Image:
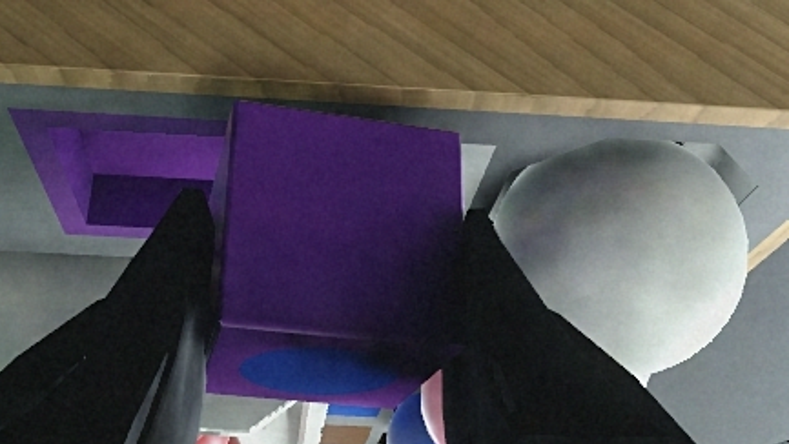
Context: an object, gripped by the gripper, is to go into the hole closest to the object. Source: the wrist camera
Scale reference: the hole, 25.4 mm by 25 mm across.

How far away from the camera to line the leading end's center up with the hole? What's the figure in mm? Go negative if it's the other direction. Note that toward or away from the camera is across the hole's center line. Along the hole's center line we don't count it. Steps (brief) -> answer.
Leading end at [325, 168], hole at [169, 186]
Gap along the axis ≈ 7.2 mm
Pushed straight in, it lands at [327, 110]
Its miss has a component of 88.7 px closer to the camera
Scale that way ≈ 4.38 px/mm
Offset = 88.7 / 4.38 = 20.3 mm
So: 20.3

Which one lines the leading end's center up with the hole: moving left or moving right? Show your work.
Leading end at [325, 168], hole at [169, 186]
Gap along the axis ≈ 7.2 mm
Pushed straight in, it lands at [327, 110]
Its miss has a component of 150.3 px right
Scale that way ≈ 8.68 px/mm
Offset = 150.3 / 8.68 = 17.3 mm
So: left

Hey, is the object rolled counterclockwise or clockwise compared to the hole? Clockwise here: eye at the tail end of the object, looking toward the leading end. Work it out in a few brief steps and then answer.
Across its leading end, its midline runs from [219, 154] to [426, 182]
Matched to the hole, that would run from [218, 162] to [430, 175]
So it's rolled about 8° clockwise
So: clockwise

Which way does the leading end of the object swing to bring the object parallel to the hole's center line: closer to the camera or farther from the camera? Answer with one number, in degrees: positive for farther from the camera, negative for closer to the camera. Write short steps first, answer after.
If it were straight, the object would be seen about 60° from end-on
It's seen about 60° from end-on
Its tail end leans 60 - 60 = 0°
So: 0

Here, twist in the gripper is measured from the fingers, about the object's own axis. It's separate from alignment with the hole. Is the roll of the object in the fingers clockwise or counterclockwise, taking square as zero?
clockwise
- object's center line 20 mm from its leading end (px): [319, 352]
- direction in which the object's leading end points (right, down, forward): [0.03, -0.91, 0.40]
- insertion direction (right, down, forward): [0.03, -0.91, 0.40]
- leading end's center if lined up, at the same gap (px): [163, 237]
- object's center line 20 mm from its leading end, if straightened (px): [318, 352]
